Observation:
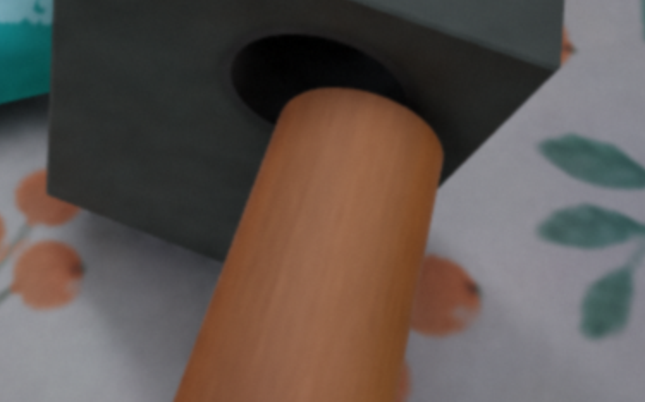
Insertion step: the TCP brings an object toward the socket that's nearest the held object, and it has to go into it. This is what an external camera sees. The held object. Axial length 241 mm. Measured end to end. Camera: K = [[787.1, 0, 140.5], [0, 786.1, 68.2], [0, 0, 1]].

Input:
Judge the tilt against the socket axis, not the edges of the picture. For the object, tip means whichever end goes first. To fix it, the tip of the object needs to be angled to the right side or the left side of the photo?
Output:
It needs to be angled to the left side.
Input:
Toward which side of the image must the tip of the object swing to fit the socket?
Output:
Left
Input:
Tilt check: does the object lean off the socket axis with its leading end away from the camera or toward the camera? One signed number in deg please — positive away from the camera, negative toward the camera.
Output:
+1
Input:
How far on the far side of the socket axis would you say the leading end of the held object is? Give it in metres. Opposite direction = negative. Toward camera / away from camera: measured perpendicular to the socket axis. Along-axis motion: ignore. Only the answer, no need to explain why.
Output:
+0.005
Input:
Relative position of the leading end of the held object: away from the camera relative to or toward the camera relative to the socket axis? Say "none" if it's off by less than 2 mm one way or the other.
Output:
Away
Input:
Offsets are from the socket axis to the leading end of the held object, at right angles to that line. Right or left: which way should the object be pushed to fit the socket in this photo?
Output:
It should be pushed to the left.
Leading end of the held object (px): (359, 136)
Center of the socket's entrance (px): (315, 91)
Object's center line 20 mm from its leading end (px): (329, 241)
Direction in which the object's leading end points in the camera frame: [0.38, -0.74, 0.55]
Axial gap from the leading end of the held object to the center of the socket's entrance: 0.003 m
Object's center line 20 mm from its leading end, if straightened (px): (335, 243)
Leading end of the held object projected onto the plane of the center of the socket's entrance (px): (362, 122)
